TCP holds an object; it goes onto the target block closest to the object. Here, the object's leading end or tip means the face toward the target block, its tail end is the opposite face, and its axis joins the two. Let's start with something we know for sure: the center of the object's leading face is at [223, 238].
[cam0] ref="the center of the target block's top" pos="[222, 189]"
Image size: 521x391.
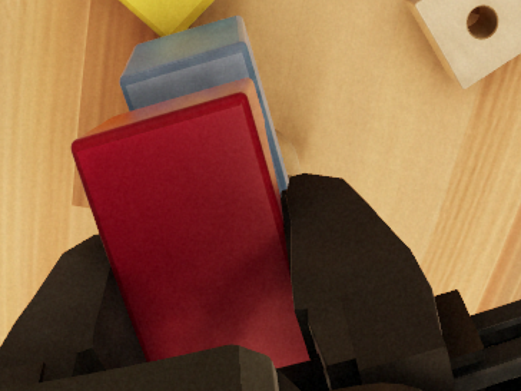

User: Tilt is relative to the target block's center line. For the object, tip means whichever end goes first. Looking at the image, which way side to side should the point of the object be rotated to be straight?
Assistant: Left
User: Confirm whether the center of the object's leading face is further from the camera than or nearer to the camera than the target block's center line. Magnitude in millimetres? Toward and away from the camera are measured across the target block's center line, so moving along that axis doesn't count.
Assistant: 5 mm further
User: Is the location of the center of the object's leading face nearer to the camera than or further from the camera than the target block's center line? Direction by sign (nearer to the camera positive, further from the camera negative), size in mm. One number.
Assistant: -5
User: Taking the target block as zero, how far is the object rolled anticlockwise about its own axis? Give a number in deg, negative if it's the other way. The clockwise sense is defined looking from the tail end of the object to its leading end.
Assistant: 0
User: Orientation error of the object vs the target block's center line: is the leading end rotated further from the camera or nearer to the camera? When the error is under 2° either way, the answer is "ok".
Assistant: Further
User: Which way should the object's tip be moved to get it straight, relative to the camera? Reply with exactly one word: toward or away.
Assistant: toward
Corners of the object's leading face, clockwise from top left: [110, 116], [251, 75], [327, 348], [198, 377]
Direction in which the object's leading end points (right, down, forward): [0.09, -0.21, 0.97]
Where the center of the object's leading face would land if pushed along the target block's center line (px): [223, 209]
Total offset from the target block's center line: 5 mm
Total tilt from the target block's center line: 13°
